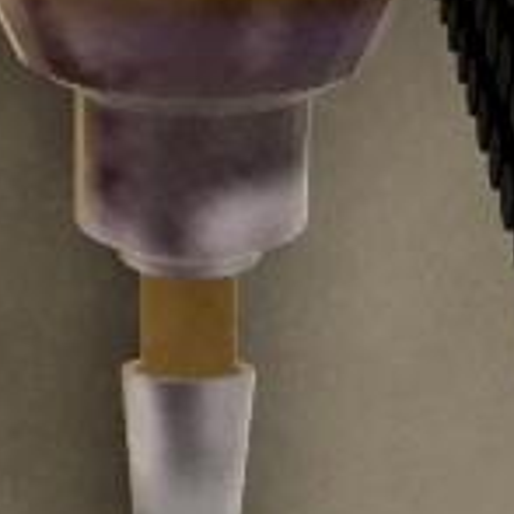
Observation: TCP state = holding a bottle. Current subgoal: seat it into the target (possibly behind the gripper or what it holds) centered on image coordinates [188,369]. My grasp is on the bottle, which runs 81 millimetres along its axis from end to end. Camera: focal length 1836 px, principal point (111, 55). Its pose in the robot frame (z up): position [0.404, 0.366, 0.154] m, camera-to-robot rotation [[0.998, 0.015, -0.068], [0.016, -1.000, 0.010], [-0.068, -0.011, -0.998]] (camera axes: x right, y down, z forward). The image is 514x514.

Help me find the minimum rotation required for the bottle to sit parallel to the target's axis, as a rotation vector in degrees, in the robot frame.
[-14, 0, 0]
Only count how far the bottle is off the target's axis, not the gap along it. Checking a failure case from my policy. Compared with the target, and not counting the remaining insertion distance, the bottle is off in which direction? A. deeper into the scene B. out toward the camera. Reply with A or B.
B
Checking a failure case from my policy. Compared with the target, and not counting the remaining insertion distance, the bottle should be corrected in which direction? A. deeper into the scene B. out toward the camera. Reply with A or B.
A
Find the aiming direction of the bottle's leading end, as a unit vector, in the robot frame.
[-0.01, -0.96, -0.27]
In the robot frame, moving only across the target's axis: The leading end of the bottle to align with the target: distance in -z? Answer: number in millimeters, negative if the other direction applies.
3.9
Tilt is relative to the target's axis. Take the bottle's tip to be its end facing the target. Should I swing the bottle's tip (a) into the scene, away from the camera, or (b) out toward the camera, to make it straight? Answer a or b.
b
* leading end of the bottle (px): (188, 359)
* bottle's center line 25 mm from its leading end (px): (194, 48)
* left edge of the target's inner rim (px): (133, 368)
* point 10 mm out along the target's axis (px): (190, 244)
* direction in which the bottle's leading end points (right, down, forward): [-0.01, 0.97, 0.26]
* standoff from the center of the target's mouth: 1.6 mm
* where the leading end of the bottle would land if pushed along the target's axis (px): (188, 379)
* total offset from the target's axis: 3.9 mm
